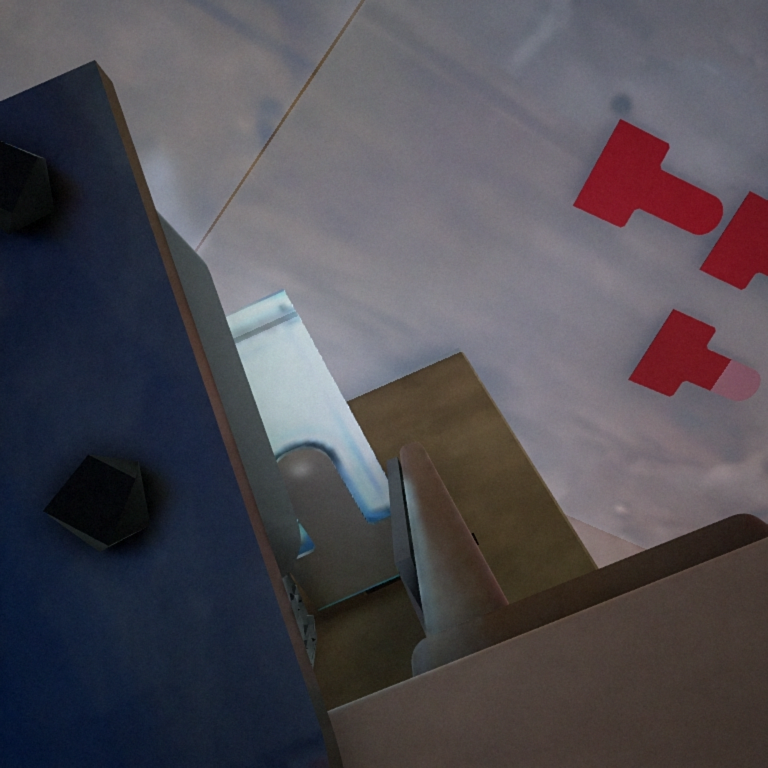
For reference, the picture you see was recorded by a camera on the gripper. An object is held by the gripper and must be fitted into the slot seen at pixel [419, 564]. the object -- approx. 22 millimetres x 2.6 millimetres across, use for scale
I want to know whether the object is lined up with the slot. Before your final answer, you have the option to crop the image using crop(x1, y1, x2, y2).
crop(150, 318, 600, 768)
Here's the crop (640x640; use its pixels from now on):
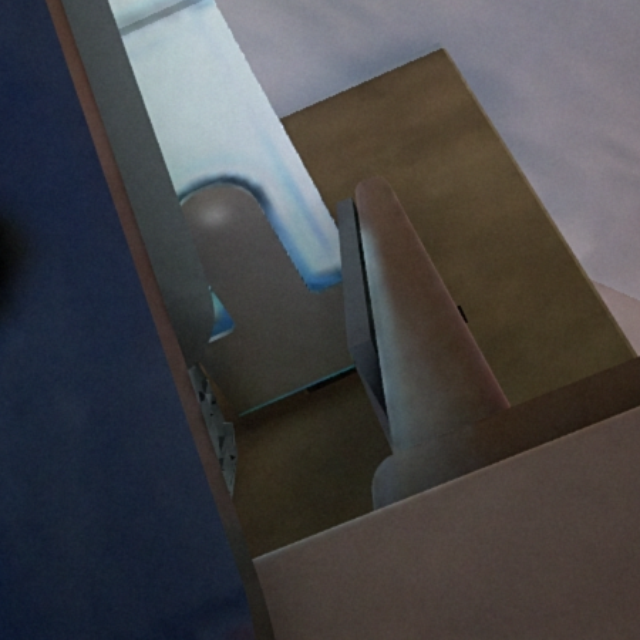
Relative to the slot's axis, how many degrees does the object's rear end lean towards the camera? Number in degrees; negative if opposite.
13
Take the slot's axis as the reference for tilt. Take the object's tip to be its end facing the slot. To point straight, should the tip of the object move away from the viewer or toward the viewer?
toward
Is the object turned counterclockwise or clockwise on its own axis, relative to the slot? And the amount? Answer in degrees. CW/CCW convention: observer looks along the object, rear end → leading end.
clockwise, 1°
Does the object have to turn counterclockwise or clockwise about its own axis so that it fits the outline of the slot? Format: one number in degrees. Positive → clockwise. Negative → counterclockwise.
-1
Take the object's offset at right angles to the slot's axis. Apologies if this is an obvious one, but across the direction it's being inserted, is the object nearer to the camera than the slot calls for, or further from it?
nearer
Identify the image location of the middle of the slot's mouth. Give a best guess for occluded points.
(383, 350)
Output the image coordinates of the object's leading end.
(319, 377)
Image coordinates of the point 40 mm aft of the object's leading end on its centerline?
(190, 175)
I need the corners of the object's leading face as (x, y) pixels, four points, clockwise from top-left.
(238, 403), (396, 335), (401, 351), (242, 420)
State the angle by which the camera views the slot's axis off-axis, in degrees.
51°
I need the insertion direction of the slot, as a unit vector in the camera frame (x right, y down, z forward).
[0.38, 0.80, 0.47]
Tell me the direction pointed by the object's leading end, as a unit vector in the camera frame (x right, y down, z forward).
[0.33, 0.68, 0.65]
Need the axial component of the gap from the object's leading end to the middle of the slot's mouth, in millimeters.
3 mm
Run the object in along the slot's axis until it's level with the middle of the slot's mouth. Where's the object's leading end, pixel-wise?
(328, 394)
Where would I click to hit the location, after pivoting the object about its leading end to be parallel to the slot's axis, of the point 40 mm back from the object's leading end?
(181, 129)
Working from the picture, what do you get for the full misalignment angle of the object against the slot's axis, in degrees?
13°
